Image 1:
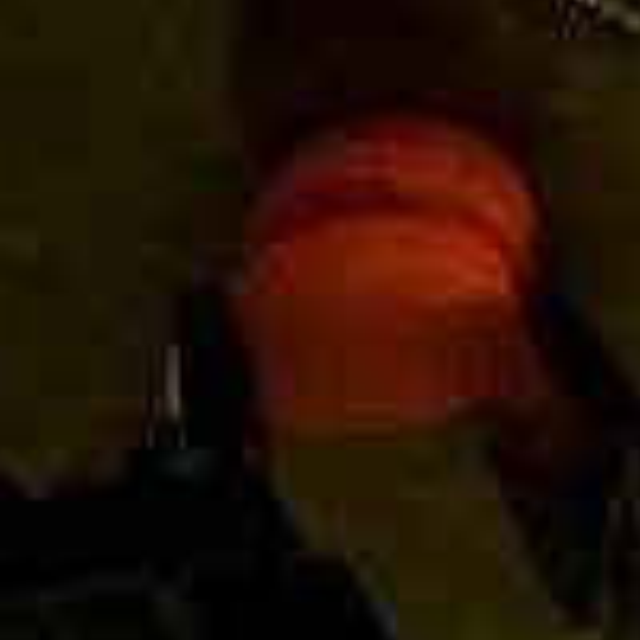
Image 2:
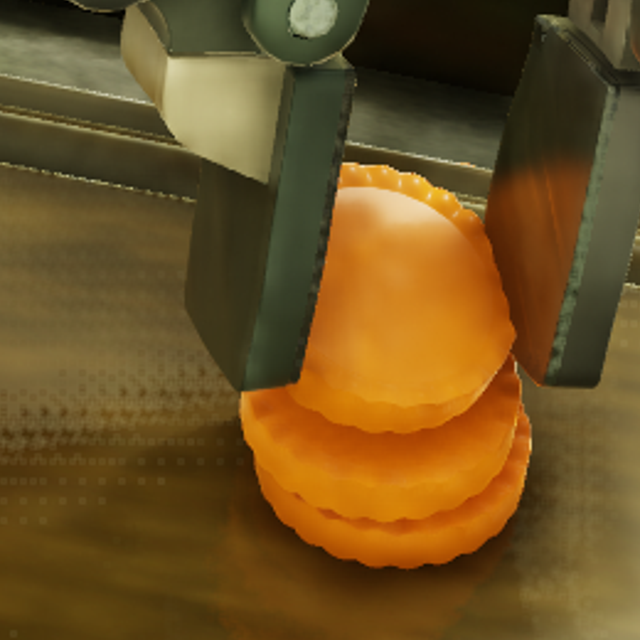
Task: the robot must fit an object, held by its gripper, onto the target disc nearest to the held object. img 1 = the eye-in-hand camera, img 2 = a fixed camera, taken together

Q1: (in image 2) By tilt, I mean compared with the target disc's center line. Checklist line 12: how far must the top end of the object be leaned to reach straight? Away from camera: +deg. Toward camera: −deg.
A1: 8.6°
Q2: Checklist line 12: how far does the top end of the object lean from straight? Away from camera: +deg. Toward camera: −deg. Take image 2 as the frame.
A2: -8.6°
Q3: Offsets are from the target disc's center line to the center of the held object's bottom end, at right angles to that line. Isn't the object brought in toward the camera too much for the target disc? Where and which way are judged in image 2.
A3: No
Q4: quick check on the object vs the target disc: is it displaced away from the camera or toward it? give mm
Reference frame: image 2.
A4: away from the camera, 2.9 mm
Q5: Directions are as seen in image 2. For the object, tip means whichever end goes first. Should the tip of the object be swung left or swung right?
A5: It should be swung right.
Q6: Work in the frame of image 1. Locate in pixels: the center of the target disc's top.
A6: (382, 286)
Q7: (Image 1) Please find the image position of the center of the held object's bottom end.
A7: (367, 303)
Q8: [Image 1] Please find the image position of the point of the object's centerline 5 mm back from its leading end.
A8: (372, 341)
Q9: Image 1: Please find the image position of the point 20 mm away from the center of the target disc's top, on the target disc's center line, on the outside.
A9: (374, 411)
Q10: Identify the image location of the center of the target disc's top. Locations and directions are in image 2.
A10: (384, 377)
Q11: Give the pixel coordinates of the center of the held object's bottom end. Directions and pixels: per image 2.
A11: (367, 312)
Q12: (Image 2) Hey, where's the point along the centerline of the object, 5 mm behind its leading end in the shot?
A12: (381, 289)
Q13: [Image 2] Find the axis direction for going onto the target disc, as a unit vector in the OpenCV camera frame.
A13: [-0.18, 0.66, 0.73]
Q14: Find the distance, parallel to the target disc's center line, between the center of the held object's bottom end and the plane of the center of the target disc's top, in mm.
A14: 7.4 mm
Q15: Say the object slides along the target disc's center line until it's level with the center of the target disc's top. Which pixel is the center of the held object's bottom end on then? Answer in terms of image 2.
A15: (361, 356)
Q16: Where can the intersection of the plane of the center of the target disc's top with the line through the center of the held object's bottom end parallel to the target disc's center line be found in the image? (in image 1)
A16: (370, 259)
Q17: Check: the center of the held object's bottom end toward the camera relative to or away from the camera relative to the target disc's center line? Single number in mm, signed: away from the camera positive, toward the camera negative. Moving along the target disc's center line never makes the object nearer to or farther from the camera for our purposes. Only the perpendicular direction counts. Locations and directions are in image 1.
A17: -3.8
